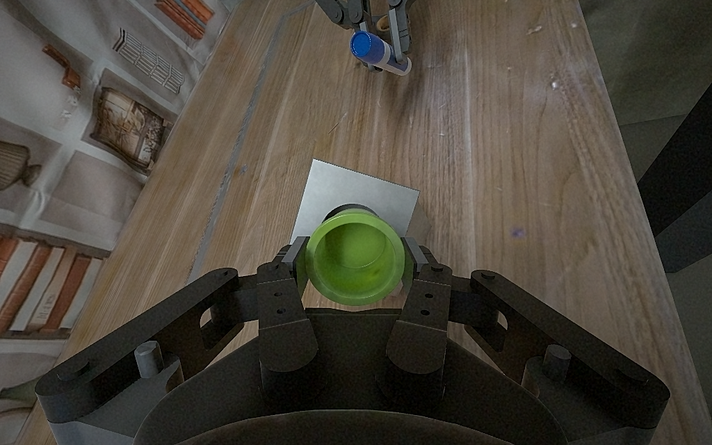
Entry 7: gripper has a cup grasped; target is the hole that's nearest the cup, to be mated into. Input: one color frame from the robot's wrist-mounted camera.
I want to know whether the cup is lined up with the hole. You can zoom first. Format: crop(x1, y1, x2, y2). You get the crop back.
crop(300, 170, 420, 290)
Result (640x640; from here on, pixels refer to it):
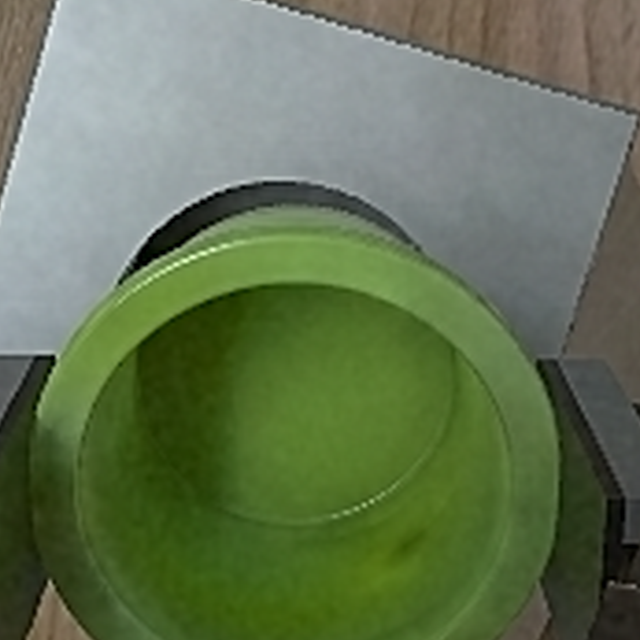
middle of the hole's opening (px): (280, 359)
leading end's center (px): (296, 368)
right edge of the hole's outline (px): (459, 359)
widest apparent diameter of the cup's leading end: 340 px
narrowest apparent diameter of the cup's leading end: 318 px
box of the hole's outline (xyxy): [101, 181, 458, 532]
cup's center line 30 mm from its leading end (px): (295, 472)
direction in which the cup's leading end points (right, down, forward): [0.00, -0.28, 0.96]
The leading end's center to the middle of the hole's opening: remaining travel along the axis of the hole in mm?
Unclear when looking along the axis: probably 0 to 19 mm. A side view would settle it.
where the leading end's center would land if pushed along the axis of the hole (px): (295, 359)
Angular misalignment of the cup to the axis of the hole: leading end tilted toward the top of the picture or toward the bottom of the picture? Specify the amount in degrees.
up, 9 degrees
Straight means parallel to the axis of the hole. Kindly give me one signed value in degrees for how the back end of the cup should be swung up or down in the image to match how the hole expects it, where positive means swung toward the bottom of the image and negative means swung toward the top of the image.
-9°
